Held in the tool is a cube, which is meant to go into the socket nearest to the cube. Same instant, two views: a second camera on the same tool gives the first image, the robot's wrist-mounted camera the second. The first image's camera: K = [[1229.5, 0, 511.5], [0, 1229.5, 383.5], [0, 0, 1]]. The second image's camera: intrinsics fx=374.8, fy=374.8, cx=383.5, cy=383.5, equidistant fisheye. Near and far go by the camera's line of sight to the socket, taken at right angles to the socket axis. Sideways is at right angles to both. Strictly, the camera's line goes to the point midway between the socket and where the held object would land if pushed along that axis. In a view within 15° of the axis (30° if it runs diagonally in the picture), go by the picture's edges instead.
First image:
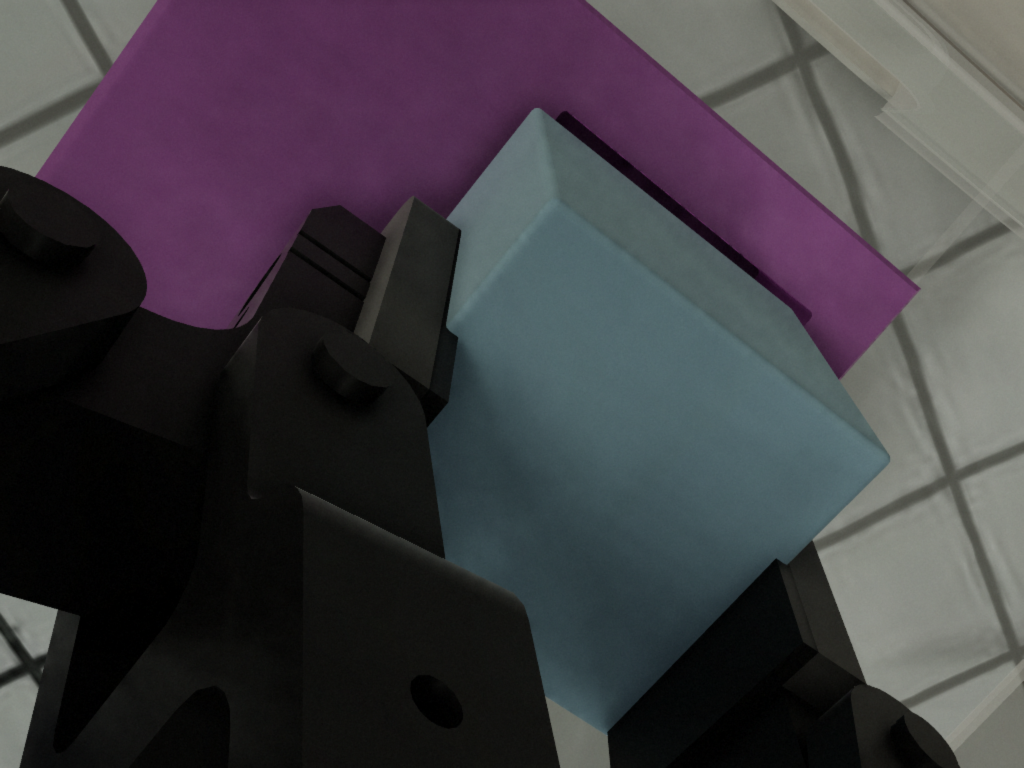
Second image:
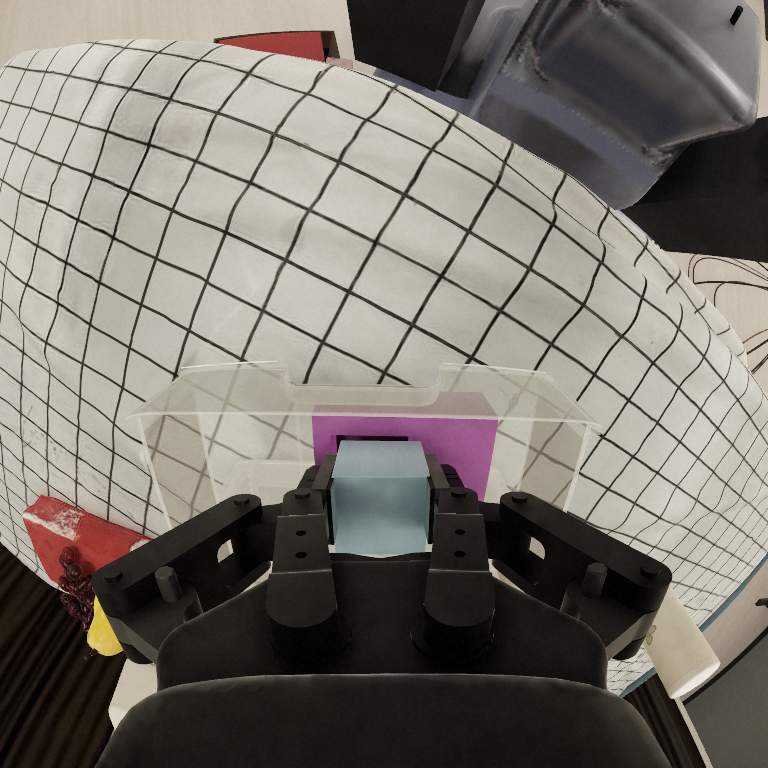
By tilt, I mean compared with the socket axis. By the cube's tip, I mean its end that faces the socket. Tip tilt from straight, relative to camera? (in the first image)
3° toward the camera.
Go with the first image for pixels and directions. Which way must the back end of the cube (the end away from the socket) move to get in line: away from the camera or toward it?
Toward it
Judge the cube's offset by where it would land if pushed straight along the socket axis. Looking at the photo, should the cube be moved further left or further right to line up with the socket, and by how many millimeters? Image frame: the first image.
Further right, 2.1 mm
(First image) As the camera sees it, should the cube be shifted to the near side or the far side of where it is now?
the far side
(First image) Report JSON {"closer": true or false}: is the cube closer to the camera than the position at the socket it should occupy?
{"closer": true}
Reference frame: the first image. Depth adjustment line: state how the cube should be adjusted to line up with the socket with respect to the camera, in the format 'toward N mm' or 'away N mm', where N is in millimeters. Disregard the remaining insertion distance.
away 3.7 mm
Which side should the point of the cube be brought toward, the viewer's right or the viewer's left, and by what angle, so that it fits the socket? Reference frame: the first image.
The viewer's left, 6°
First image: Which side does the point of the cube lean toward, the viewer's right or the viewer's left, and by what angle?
The viewer's right, 6°
